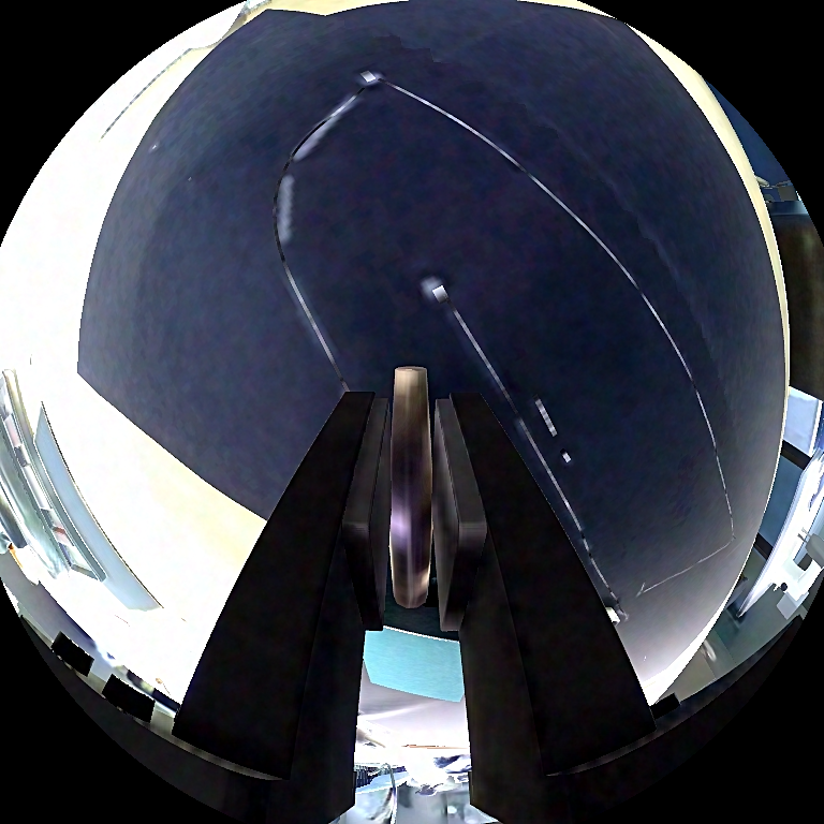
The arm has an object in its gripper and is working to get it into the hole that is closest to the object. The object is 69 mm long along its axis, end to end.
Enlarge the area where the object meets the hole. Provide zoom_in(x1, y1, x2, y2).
zoom_in(310, 480, 470, 640)
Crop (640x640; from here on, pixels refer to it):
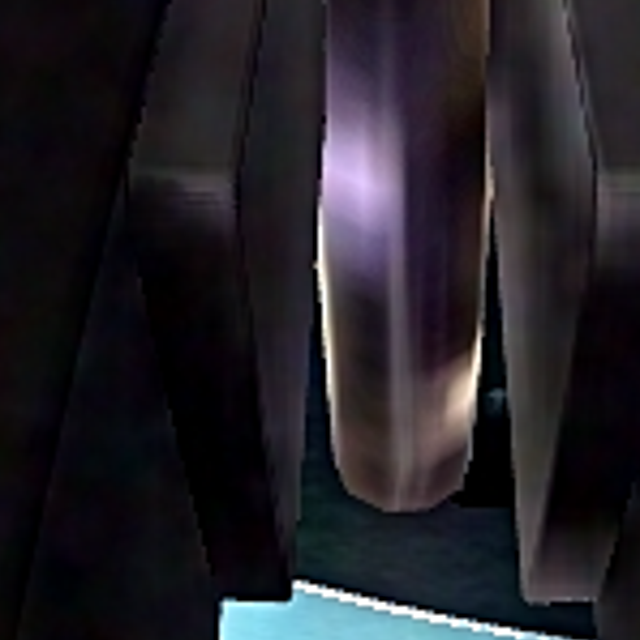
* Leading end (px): [403, 460]
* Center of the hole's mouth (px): [486, 444]
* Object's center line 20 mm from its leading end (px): [403, 287]
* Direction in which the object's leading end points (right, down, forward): [0.00, 0.95, 0.31]
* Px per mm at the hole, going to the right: 12.5
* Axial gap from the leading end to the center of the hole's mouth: 1 mm
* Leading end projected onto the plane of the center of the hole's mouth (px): [403, 469]
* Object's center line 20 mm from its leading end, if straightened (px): [403, 294]
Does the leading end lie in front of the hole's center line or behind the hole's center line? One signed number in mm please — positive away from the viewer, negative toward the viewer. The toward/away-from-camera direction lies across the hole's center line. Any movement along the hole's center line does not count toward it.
-3
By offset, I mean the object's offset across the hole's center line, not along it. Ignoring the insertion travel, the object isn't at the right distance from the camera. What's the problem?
It's too close to the camera.
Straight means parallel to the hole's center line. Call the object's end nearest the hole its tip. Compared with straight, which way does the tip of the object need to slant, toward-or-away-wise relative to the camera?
Away from the camera
